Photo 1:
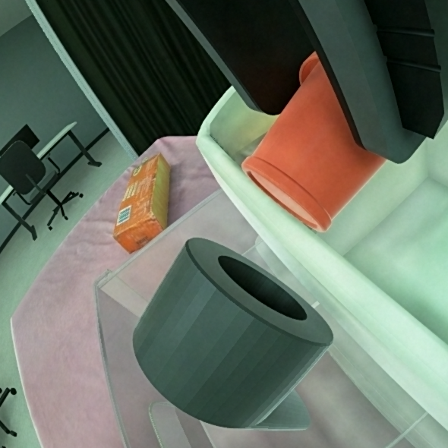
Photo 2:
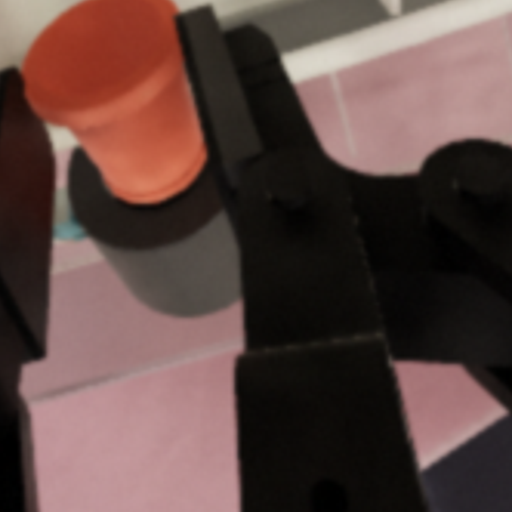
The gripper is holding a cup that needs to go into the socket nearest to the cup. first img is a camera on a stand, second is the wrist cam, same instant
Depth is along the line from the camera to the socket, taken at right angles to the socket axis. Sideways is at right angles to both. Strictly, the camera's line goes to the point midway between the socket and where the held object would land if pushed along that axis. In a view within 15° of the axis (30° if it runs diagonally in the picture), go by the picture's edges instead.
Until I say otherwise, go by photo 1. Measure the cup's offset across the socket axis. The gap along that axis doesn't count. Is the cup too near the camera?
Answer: Yes

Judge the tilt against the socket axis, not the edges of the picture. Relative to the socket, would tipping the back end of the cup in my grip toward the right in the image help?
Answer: No

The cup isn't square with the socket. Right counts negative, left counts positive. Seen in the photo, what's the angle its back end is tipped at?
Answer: -4°

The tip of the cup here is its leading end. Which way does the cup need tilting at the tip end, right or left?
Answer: Right

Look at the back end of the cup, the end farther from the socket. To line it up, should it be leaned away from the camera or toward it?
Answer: Toward it

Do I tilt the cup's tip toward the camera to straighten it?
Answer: No.

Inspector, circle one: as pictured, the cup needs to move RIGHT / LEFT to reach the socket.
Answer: Right
